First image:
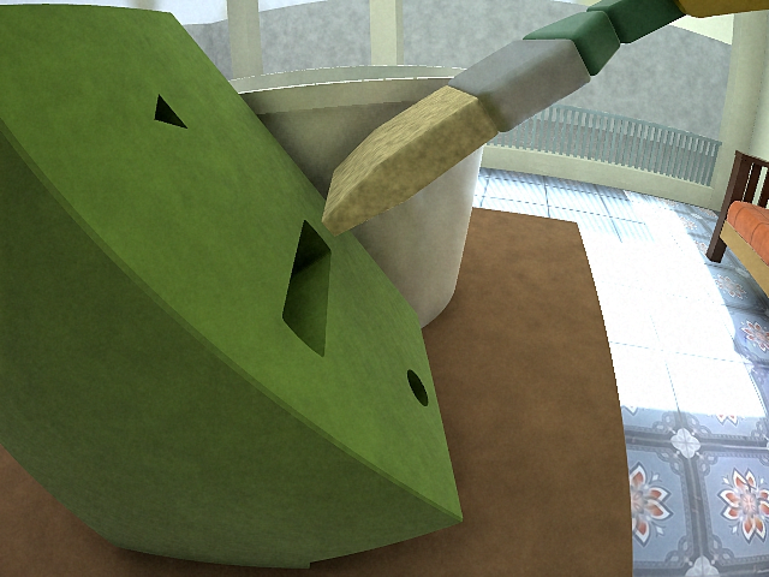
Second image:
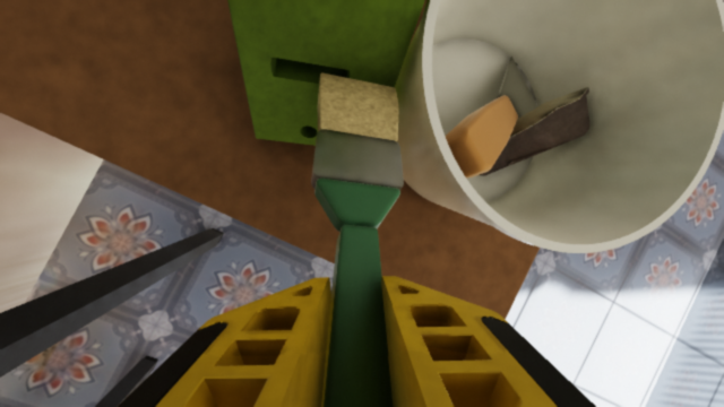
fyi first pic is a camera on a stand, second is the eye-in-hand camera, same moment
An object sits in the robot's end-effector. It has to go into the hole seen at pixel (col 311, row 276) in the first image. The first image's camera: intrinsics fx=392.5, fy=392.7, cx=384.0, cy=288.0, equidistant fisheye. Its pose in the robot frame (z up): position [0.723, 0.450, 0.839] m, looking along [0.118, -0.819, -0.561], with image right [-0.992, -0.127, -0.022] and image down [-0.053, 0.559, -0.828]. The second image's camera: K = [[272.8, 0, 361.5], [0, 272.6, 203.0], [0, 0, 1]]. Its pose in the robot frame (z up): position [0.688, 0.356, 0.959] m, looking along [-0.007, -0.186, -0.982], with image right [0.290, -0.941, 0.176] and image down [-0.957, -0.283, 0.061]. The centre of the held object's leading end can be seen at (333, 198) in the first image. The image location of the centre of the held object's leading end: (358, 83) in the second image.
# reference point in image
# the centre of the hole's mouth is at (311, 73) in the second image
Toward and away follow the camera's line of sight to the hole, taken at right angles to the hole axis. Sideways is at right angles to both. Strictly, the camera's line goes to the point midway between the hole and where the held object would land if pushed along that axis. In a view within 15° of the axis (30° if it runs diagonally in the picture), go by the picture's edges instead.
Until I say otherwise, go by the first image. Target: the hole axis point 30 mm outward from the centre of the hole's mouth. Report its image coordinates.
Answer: (421, 206)
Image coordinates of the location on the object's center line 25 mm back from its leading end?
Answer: (406, 146)
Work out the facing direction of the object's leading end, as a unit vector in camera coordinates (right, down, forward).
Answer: [-0.81, 0.51, 0.30]
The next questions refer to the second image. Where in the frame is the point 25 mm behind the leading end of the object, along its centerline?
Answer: (358, 113)
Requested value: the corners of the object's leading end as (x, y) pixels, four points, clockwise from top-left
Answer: (320, 71), (396, 87), (393, 95), (319, 80)
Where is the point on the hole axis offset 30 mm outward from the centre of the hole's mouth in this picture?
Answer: (306, 109)
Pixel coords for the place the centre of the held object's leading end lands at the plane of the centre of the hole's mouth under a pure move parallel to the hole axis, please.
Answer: (358, 74)
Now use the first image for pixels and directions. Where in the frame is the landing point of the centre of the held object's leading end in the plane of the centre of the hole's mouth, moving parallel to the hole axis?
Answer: (309, 215)
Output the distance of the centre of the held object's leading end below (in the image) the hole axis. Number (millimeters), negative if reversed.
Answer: -14
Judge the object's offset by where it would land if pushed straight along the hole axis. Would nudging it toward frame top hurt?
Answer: Yes
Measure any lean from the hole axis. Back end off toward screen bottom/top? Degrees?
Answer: Toward screen top, 2°
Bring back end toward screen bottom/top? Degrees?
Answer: Toward screen bottom, 2°
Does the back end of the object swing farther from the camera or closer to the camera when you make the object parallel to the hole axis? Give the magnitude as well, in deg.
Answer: 2° farther
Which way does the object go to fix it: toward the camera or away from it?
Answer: Toward the camera, 24 mm.
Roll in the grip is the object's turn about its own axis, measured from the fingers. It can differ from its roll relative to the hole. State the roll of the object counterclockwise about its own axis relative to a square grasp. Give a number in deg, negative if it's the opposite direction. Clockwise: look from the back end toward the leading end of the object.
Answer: -12
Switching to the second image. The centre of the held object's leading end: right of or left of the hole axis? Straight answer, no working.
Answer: Right
